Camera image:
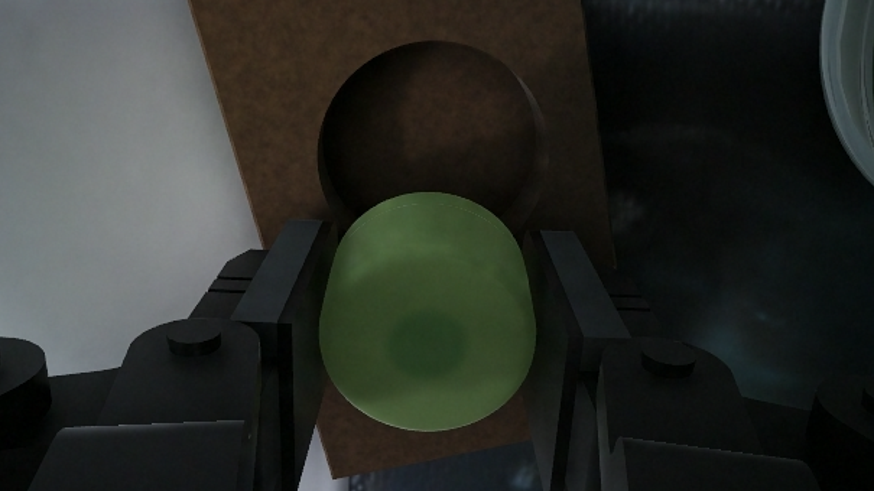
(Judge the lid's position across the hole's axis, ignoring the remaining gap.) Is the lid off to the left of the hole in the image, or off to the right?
It's off to the left.

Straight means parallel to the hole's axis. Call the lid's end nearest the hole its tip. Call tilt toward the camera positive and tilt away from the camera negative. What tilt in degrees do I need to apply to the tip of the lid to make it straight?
-3.1°

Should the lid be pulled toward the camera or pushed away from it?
pulled

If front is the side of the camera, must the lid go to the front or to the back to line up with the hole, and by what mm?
To the front, 17 mm.

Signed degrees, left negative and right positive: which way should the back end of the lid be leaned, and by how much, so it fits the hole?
+4.1°

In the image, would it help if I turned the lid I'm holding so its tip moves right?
No

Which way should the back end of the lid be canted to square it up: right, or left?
It should be canted right.
